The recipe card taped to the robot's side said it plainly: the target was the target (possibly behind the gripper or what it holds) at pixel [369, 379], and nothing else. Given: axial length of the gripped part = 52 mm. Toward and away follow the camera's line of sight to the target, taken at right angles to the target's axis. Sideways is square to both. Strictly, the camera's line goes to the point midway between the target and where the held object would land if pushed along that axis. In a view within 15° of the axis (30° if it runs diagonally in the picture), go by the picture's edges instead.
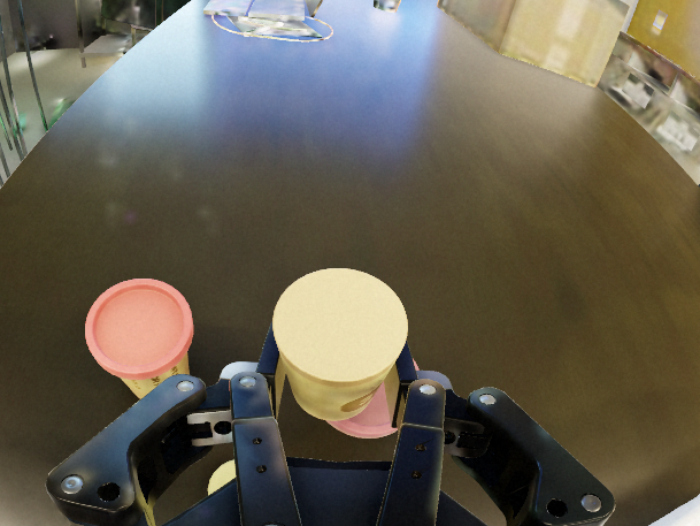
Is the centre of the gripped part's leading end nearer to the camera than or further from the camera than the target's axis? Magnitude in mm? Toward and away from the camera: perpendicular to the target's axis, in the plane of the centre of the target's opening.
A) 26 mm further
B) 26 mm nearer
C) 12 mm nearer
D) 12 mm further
C
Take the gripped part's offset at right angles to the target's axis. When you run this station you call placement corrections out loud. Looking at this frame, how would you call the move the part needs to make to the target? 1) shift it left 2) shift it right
2
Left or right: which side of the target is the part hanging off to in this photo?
left
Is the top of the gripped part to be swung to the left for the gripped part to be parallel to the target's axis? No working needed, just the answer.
No
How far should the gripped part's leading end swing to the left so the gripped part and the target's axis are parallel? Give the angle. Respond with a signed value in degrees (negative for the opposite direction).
7
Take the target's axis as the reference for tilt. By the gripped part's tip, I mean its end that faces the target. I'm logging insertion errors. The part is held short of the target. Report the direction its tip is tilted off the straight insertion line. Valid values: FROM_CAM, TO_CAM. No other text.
FROM_CAM
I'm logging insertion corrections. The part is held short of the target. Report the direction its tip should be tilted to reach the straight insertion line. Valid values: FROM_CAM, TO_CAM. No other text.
TO_CAM
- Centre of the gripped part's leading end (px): (333, 382)
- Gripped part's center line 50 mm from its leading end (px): (340, 322)
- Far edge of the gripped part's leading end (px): (351, 350)
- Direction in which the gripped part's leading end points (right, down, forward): [-0.02, 0.72, 0.70]
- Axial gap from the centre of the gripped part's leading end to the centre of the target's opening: 4 mm
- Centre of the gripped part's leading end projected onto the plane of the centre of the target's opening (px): (331, 385)
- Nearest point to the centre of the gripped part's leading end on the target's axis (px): (371, 376)
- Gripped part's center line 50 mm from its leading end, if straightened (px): (359, 323)
